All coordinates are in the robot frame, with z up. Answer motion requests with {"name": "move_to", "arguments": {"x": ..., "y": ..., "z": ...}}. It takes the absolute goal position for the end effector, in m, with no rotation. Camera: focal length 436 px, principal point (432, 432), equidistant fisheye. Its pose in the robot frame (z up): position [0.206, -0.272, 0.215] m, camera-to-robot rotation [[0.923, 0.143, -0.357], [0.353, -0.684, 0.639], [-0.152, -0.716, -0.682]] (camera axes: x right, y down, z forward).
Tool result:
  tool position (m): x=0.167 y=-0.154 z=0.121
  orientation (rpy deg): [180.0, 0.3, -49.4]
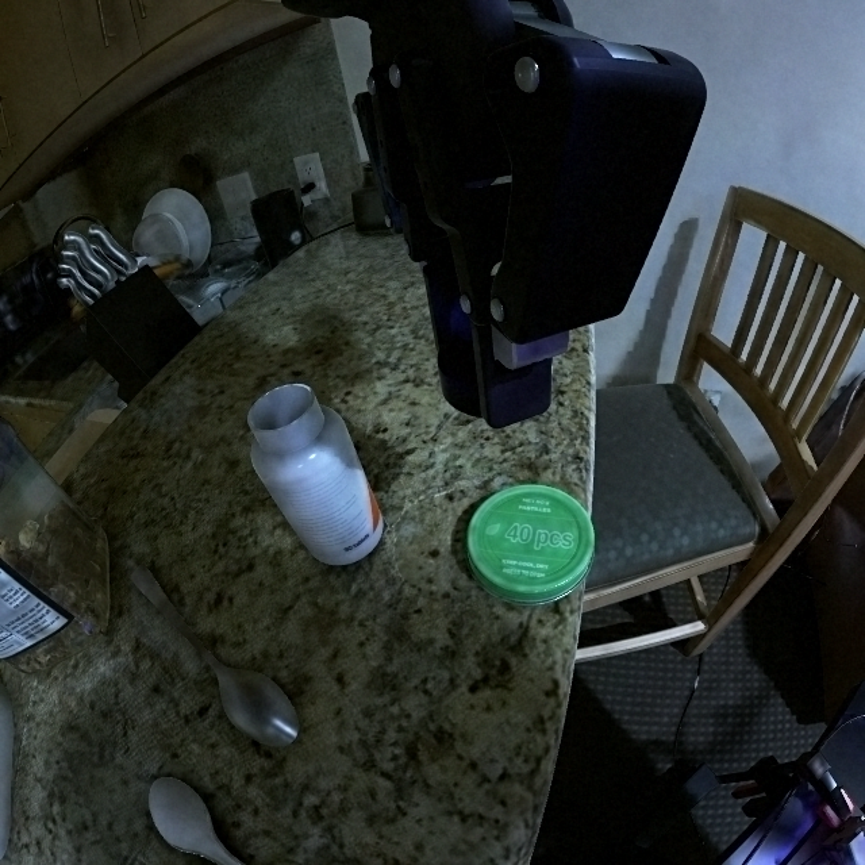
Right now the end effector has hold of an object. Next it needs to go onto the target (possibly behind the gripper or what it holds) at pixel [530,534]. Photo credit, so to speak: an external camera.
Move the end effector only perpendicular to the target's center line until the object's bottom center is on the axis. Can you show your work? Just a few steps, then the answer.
Now at x=0.167 y=-0.154 z=0.121
Move by x=0.013 y=0.005 z=0.000
x: 0.167 + 0.013 = 0.180
y: -0.154 + 0.005 = -0.149
z: 0.121 + 0.000 = 0.121
Answer: {"name": "move_to", "arguments": {"x": 0.180, "y": -0.149, "z": 0.121}}
